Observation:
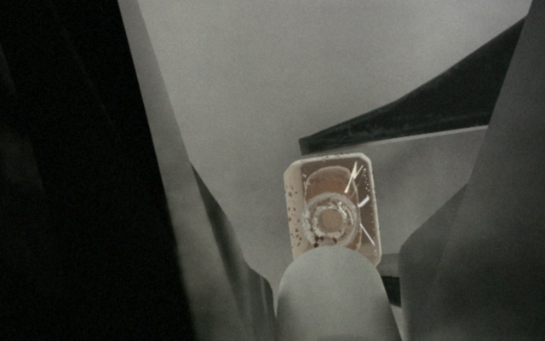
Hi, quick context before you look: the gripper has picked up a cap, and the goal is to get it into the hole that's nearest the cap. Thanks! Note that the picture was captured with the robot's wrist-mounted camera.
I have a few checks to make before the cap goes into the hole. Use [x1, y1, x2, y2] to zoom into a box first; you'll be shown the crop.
[270, 160, 430, 320]
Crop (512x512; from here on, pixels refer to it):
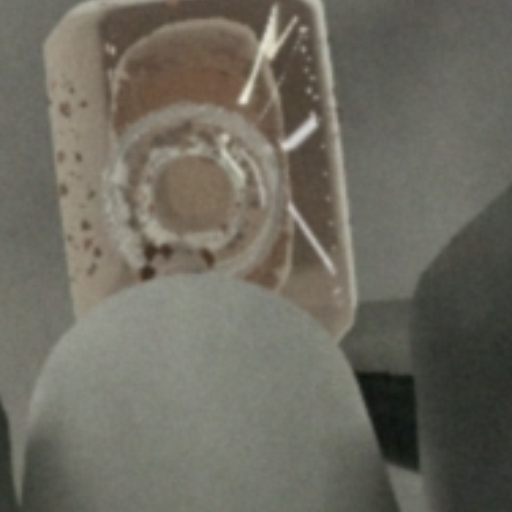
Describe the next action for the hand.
Swing the cap's back end 6° to the left and 9° toward the top of the picture, pivoting on its leading end. Shift the cap 2 mm toward the top of the picture. Then slide it straight in.
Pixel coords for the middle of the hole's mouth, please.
(188, 203)
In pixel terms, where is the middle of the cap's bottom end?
(175, 270)
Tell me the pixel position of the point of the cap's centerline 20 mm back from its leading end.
(190, 401)
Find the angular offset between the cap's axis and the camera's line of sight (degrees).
17
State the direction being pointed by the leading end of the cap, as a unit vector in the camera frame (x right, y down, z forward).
[0.04, -0.19, 0.98]
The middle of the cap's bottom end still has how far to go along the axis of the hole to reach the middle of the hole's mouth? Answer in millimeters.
Can't tell exactly when looking along the axis: roughly 9 to 23 mm. A side view would help.
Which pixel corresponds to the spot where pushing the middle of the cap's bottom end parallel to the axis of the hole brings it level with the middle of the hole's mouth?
(196, 230)
